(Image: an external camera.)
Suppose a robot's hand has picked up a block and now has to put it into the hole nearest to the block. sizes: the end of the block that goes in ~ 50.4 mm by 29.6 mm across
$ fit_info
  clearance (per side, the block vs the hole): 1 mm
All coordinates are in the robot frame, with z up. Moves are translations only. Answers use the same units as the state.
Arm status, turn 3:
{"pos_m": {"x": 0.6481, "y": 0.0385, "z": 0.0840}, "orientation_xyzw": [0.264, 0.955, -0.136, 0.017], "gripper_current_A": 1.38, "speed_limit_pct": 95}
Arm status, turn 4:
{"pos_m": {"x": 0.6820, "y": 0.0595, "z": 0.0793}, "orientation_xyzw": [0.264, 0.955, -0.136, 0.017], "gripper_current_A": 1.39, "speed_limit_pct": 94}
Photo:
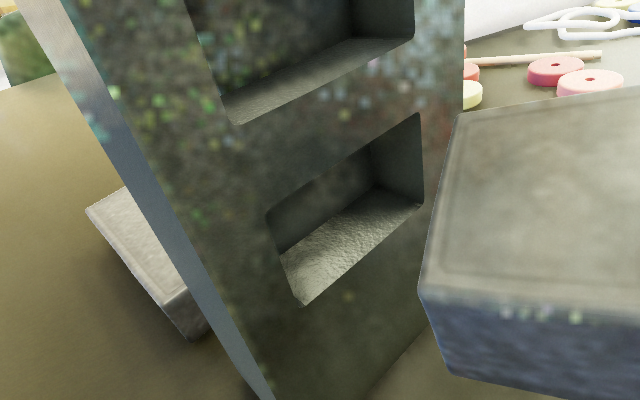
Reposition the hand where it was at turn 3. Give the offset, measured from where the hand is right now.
{"x": -0.0339, "y": -0.0210, "z": 0.0047}
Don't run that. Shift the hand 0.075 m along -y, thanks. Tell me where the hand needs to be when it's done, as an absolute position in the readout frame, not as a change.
{"x": 0.6820, "y": -0.0155, "z": 0.0793}
